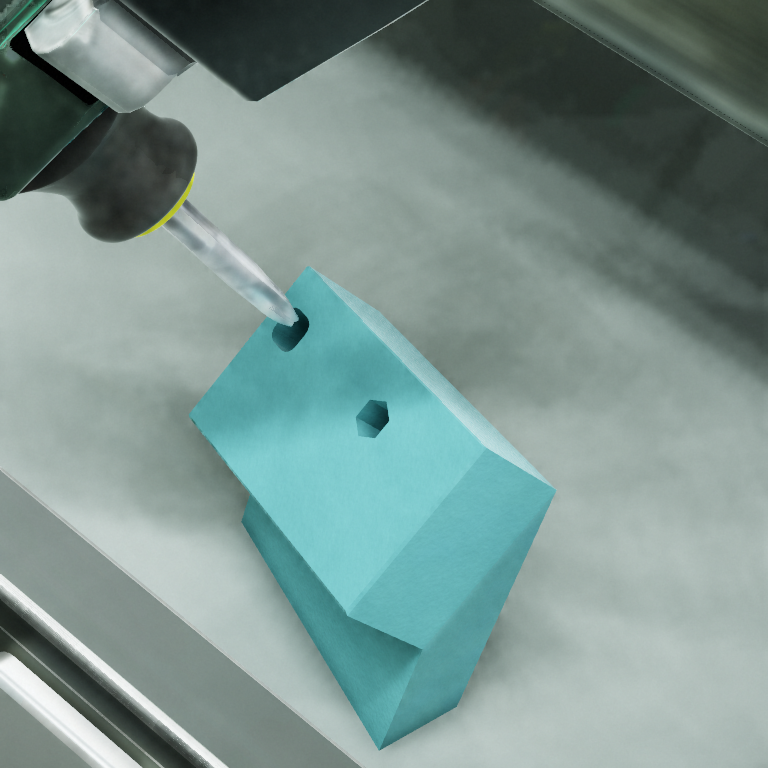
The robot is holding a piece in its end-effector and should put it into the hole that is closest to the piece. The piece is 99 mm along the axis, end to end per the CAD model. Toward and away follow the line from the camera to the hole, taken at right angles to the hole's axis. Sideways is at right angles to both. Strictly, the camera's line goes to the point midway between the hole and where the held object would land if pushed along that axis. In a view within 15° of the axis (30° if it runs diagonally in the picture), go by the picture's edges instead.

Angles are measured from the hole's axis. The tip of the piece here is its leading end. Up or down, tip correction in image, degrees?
Up 9°
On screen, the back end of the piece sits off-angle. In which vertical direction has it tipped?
Up
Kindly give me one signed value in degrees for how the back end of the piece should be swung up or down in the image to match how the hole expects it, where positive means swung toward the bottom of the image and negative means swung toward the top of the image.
+9°
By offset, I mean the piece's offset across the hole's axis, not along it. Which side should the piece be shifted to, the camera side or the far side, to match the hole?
The far side, 6.0 mm.
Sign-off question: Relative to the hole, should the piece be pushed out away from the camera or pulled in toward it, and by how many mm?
Out away from the camera, 6.0 mm
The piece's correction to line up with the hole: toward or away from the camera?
Away
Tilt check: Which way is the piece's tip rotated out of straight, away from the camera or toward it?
The tip is rotated 8° toward the camera.
